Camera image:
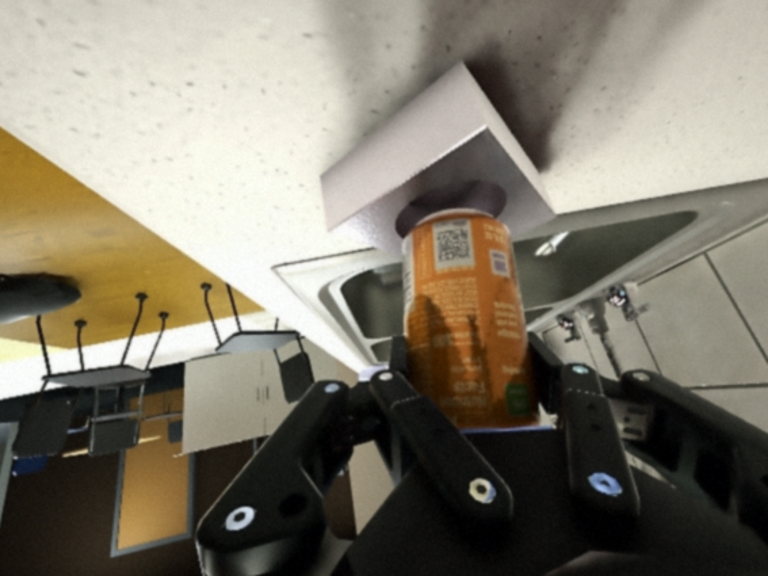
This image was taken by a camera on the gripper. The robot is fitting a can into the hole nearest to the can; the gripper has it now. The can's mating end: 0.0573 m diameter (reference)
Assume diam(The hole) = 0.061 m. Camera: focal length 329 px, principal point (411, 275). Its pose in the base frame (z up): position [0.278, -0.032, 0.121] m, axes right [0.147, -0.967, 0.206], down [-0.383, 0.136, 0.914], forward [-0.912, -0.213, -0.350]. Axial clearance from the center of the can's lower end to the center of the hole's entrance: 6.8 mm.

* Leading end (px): (454, 231)
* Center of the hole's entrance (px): (450, 216)
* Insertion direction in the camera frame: [-0.21, -0.91, 0.35]
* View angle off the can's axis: 61 degrees
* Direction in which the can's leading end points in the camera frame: [-0.03, -0.93, 0.37]
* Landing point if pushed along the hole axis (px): (451, 220)
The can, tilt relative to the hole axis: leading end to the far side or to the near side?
Far side
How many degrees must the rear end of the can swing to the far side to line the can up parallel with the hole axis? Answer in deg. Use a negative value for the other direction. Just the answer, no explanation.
+4
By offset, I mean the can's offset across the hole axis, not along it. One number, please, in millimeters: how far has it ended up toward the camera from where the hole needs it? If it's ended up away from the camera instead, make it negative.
-4.5 mm
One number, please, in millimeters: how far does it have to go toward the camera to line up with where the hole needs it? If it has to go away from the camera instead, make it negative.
+4.5 mm
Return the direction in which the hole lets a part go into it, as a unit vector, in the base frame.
[0.00, 0.00, -1.00]
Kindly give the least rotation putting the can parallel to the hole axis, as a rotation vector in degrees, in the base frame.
[10, 0, 0]
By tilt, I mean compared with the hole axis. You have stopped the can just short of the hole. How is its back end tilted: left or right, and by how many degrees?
Left, 9°
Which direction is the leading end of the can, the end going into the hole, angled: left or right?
right
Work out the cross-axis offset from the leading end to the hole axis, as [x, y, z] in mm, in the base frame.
[4.2, 1.6, 0.0]
